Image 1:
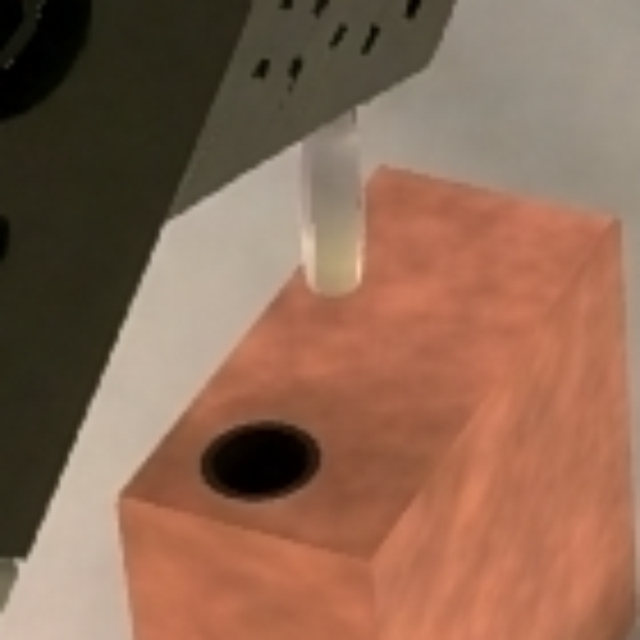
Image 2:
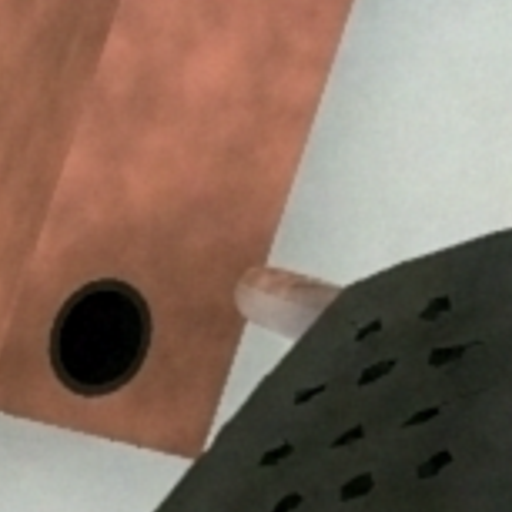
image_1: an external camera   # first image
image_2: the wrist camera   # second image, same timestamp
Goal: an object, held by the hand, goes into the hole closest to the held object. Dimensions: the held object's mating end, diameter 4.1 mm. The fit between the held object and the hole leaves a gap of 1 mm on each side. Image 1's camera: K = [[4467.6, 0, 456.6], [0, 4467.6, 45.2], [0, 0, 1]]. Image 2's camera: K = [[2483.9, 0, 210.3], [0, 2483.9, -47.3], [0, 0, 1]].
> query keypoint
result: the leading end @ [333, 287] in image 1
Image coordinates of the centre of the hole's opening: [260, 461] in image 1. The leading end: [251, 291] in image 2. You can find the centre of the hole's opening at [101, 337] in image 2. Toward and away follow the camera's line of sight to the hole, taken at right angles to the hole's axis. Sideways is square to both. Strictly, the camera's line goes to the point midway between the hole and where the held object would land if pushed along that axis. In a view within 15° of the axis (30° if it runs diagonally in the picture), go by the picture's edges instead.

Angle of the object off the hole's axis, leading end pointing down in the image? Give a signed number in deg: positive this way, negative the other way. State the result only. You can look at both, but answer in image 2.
5

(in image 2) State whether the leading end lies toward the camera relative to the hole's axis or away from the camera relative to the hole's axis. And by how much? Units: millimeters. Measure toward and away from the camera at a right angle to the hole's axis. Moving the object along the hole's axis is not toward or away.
Away, 2.0 mm

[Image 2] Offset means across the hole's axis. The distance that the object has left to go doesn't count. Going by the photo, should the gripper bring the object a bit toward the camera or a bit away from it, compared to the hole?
A bit toward the camera, 2.0 mm.

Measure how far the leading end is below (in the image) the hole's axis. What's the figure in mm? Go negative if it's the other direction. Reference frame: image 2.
-6.5

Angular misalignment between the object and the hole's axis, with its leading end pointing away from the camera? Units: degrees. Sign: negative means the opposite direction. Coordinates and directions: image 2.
-1
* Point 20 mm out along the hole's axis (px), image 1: [233, 200]
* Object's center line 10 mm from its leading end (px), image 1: [332, 150]
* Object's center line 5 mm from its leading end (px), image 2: [301, 306]
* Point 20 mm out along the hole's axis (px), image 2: [277, 426]
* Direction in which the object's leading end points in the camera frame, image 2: [-0.58, -0.06, 0.81]
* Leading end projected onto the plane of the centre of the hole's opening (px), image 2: [167, 255]
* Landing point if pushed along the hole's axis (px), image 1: [344, 412]

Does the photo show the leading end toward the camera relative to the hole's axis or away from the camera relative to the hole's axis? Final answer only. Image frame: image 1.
Away
